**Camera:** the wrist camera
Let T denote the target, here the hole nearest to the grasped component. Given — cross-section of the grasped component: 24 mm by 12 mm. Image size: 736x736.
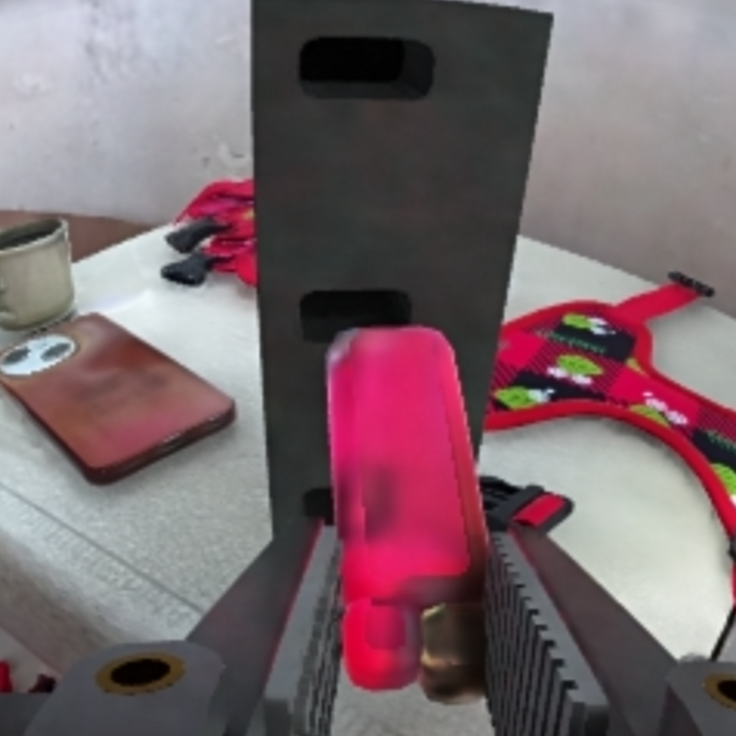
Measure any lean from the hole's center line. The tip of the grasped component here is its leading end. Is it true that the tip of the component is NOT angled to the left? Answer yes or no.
yes
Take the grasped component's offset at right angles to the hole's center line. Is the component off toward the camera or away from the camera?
toward the camera
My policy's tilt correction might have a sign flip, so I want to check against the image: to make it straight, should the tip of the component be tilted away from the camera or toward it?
The tip should be tilted away from the camera.
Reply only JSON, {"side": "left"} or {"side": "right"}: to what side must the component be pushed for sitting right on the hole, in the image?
{"side": "left"}
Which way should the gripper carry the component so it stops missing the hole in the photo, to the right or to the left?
It should carry it to the left.
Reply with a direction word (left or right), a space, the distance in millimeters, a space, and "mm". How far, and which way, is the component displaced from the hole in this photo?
right 4.8 mm
